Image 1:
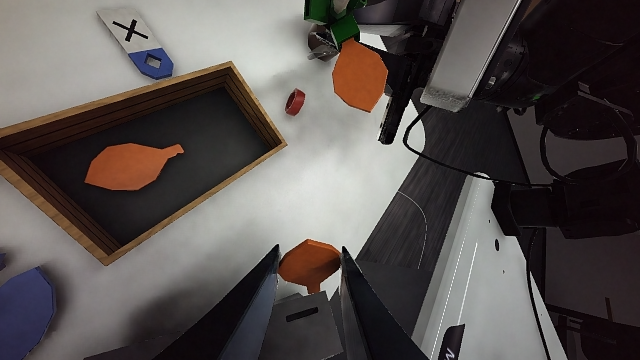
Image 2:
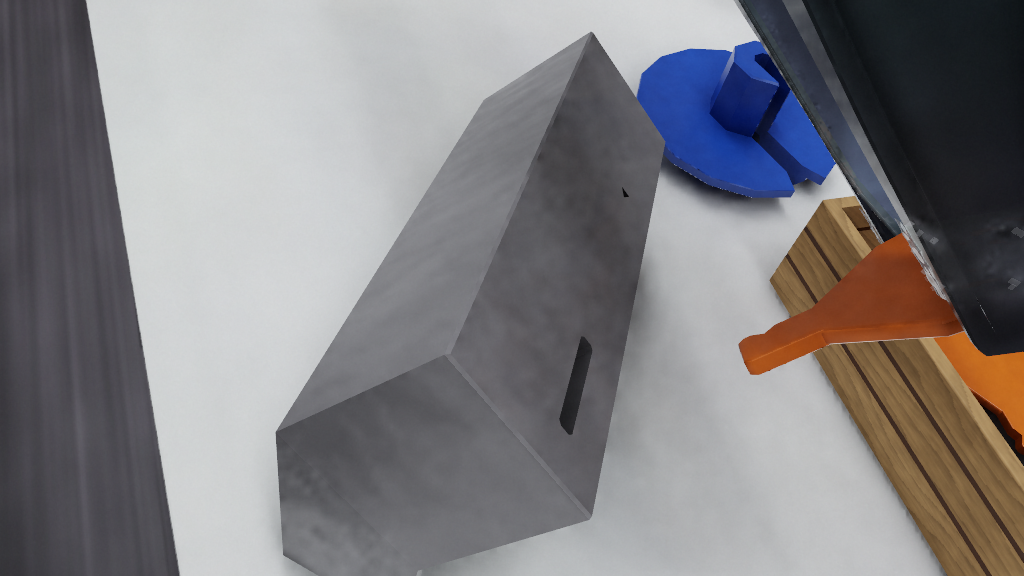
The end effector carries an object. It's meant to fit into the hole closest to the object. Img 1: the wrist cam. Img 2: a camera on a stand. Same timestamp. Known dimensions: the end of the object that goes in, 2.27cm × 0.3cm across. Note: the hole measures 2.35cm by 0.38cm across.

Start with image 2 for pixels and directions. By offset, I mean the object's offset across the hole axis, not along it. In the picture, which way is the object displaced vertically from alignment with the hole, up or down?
Down

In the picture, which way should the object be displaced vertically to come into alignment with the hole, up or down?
Up

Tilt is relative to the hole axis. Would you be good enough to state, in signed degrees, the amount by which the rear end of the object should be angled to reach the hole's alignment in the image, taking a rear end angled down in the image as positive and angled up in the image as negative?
+3°

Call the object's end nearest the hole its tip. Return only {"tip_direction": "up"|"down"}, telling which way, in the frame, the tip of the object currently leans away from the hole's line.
{"tip_direction": "down"}

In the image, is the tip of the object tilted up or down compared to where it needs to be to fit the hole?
down

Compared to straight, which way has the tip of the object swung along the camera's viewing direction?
Toward the camera

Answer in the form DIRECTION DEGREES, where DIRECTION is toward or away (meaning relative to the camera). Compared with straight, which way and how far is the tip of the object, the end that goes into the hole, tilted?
toward 15

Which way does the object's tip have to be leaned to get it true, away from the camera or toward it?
Away
